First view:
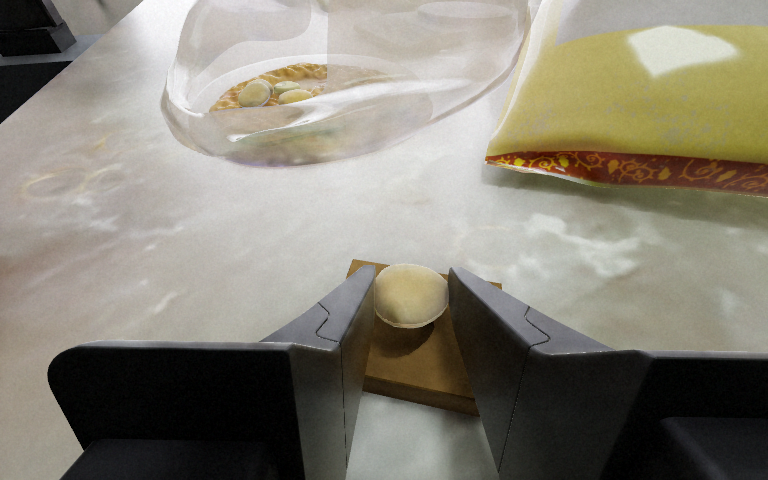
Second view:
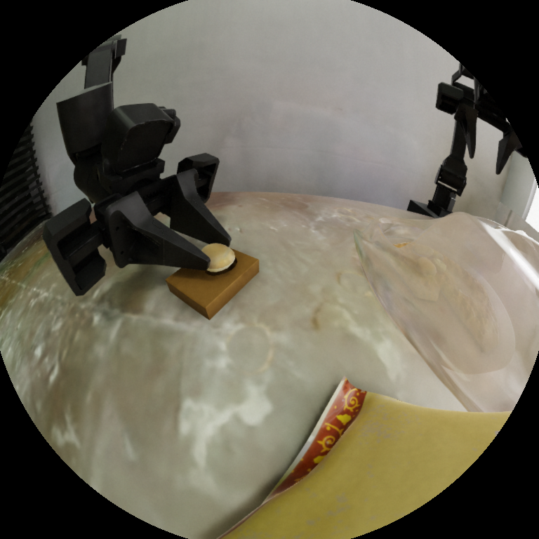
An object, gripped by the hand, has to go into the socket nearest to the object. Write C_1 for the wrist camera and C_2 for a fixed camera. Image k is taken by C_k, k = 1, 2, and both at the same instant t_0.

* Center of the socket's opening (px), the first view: [393, 318]
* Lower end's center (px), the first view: [409, 301]
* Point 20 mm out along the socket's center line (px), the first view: [395, 285]
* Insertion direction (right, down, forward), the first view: [-0.01, 0.71, 0.70]
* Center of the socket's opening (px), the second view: [218, 262]
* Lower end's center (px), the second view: [216, 261]
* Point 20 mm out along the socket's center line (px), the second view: [215, 242]
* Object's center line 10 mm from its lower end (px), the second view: [216, 251]
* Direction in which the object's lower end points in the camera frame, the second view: [-0.17, 0.72, 0.67]
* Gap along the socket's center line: 6.5 mm
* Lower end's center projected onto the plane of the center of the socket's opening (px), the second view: [217, 267]
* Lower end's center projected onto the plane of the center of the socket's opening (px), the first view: [408, 311]
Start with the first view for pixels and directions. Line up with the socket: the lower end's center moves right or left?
Left
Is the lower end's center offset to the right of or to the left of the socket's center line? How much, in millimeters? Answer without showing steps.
5.1 mm right
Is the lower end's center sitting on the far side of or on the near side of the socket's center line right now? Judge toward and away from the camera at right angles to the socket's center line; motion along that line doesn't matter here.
Far side
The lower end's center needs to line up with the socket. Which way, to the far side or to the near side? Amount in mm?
3.4 mm to the near side
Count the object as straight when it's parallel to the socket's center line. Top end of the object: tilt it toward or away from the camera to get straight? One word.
toward
